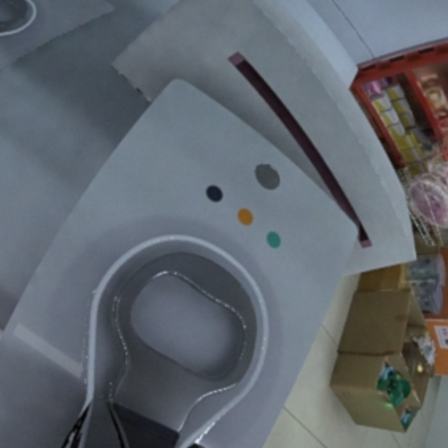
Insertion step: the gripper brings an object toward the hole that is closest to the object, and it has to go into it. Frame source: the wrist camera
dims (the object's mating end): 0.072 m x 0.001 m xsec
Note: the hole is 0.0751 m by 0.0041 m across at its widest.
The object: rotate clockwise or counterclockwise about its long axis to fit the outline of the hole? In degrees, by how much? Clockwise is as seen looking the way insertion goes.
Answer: 11 degrees clockwise
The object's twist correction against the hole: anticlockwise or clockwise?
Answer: The twist correction is clockwise.
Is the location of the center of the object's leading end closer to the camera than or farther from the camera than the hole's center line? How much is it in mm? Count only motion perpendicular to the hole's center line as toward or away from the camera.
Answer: 4.5 mm closer
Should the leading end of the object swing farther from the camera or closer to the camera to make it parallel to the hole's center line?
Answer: Farther
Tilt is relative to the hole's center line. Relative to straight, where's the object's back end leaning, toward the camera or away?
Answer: It's leaning away from the camera.
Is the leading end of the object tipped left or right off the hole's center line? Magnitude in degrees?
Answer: 9 degrees right
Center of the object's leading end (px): (280,152)
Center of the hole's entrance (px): (314,156)
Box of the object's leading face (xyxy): [176, 77, 358, 228]
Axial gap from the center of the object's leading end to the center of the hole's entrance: 13.6 mm
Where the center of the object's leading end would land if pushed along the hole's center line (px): (285,136)
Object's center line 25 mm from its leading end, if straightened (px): (267,193)
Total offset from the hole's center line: 11.0 mm
